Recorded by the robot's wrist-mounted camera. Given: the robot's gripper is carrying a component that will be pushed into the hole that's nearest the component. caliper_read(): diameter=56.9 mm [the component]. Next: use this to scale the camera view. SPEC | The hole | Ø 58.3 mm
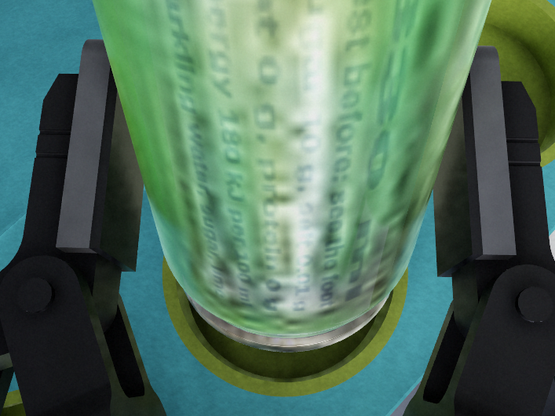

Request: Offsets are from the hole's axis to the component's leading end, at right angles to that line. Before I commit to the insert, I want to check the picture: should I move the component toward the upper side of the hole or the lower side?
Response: Move it toward the lower side in the picture.

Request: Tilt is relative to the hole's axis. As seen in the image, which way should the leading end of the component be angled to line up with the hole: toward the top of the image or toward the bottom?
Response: top
